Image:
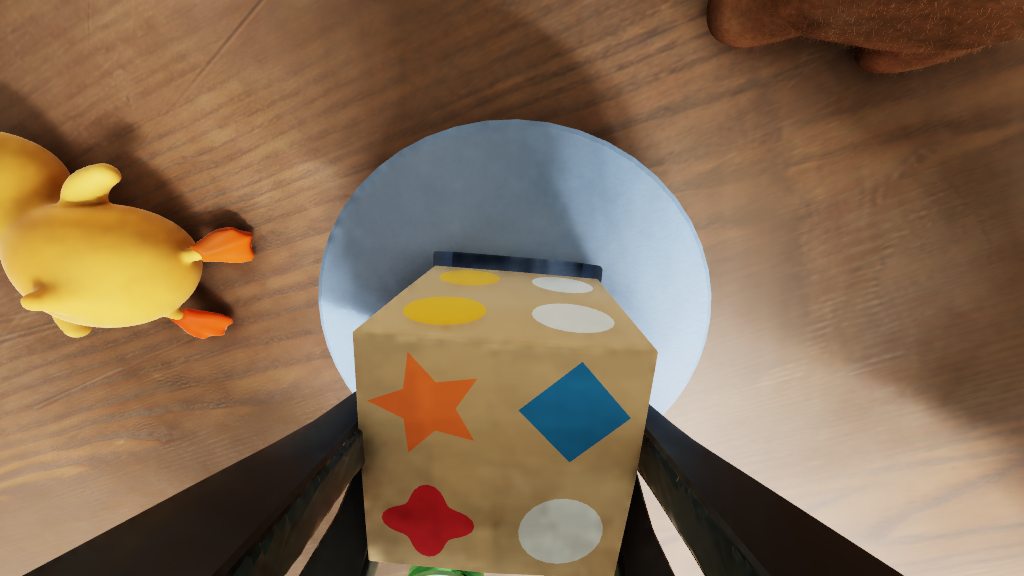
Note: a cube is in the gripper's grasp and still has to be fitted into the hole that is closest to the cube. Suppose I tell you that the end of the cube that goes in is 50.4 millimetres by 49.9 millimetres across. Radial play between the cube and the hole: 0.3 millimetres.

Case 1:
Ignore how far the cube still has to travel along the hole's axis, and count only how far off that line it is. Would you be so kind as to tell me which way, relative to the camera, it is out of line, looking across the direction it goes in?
Away from the camera
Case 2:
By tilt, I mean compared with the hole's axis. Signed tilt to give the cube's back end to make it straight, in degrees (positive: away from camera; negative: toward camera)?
+6°
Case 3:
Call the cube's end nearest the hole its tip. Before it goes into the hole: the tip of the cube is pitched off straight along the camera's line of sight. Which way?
Away from the lens
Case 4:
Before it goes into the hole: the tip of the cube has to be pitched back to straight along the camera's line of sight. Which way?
Toward the lens
